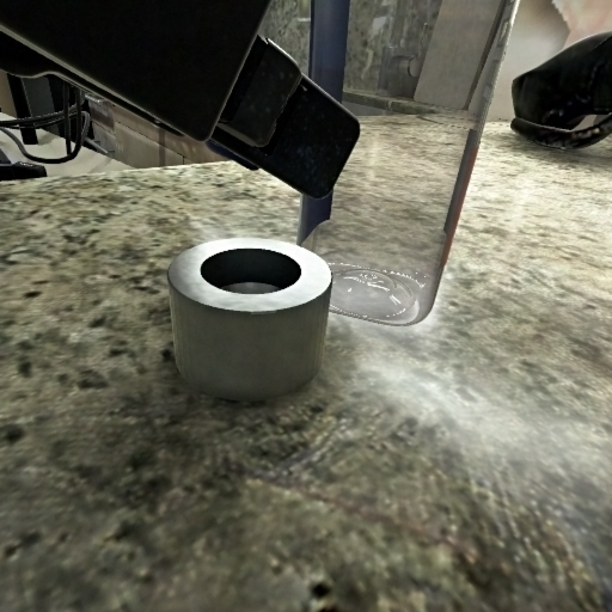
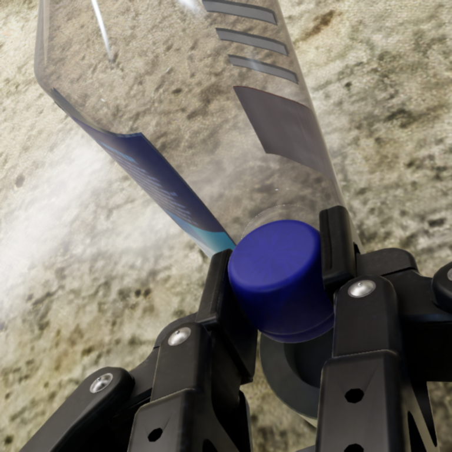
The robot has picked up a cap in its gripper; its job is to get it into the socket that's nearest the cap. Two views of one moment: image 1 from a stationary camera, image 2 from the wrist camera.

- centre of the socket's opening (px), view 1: [252, 268]
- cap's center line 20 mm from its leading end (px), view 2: [277, 256]
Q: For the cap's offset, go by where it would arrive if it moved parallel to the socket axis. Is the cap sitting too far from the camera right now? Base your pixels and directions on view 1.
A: Yes
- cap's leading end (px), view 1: [257, 163]
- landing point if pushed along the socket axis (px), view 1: [255, 267]
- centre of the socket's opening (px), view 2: [328, 341]
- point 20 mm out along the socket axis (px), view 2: [314, 321]
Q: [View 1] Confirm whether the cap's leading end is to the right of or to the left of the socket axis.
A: right
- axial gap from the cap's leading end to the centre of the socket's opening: 32.5 mm
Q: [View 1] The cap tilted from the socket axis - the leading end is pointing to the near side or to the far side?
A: near side
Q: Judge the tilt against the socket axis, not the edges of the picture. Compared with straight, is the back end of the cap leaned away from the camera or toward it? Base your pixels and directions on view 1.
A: Away from the camera
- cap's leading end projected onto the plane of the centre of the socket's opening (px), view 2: [325, 337]
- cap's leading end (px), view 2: [301, 301]
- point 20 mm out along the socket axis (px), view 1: [252, 208]
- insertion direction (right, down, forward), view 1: [-0.08, 0.85, 0.52]
